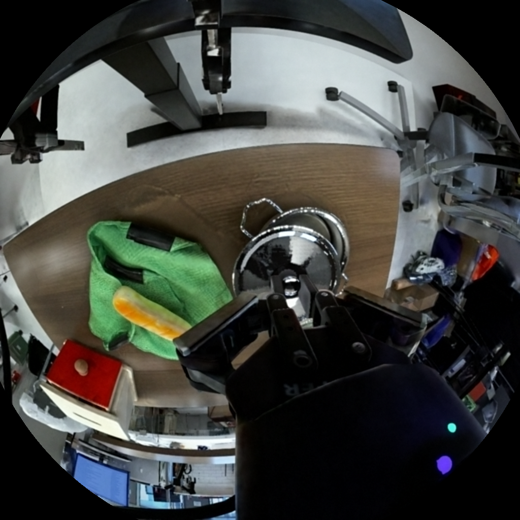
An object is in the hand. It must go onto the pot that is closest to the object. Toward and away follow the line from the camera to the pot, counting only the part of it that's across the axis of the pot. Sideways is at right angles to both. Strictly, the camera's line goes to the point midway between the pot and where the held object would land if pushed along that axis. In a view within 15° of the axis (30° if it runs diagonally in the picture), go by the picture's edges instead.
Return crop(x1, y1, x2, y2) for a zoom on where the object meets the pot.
crop(200, 140, 480, 420)
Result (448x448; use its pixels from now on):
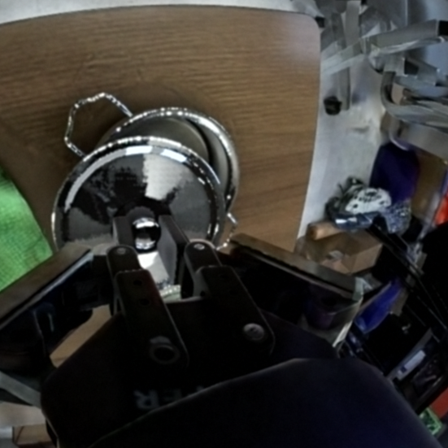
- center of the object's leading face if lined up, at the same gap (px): (176, 202)
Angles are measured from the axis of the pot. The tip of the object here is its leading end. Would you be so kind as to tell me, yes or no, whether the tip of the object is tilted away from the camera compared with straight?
Yes
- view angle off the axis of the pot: 34°
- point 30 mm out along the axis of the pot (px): (189, 218)
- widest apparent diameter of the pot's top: 168 px
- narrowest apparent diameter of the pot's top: 141 px
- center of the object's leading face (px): (141, 225)
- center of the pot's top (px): (168, 192)
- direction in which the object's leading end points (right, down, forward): [-0.02, -0.30, 0.95]
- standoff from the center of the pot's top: 12.6 mm
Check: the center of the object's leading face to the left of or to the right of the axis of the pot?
left
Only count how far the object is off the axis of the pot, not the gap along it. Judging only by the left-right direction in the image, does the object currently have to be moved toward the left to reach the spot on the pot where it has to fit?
No
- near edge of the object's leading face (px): (90, 152)
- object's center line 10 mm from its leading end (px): (144, 232)
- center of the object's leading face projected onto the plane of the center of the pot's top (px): (135, 214)
